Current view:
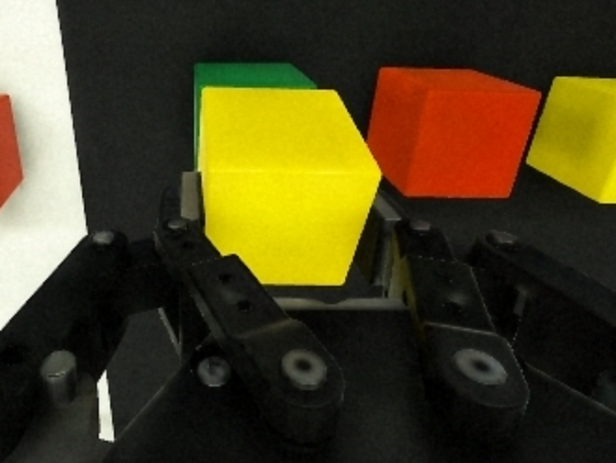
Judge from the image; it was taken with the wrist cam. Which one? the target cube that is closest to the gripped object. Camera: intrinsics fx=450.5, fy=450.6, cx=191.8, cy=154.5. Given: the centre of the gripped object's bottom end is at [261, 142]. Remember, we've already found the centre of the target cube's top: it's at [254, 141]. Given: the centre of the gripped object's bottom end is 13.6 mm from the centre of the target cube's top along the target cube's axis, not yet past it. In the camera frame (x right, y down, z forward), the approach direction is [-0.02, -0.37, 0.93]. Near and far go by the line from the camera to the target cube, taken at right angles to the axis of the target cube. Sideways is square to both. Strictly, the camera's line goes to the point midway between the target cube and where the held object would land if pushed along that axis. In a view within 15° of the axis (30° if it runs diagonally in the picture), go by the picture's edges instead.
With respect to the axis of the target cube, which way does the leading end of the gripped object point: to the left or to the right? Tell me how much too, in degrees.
7° right
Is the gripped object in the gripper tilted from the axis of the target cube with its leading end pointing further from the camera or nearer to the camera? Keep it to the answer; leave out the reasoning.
nearer
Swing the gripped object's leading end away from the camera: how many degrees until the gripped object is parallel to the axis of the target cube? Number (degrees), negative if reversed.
13
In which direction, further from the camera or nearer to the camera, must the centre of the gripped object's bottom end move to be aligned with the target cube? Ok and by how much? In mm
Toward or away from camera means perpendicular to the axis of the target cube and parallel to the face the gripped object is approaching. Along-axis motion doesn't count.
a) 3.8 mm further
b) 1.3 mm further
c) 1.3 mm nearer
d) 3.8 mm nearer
a
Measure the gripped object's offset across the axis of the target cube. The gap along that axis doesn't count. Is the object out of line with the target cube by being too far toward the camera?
Yes
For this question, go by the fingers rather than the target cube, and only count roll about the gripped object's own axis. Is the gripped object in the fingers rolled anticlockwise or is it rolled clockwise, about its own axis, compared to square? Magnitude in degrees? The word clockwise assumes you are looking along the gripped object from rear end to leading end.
1° clockwise
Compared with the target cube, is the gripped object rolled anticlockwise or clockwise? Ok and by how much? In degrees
1° clockwise
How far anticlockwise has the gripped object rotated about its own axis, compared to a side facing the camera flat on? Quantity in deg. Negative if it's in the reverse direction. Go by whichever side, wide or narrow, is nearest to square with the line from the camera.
-18
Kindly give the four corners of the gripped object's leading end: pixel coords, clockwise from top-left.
[201, 85], [337, 87], [311, 191], [196, 189]
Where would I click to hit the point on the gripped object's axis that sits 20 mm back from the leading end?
[269, 174]
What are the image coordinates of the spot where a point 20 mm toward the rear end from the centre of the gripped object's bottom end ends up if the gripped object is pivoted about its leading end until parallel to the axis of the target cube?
[270, 162]
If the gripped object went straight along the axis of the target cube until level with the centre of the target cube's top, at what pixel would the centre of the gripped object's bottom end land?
[256, 131]
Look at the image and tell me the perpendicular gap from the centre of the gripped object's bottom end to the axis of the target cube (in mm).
4.4
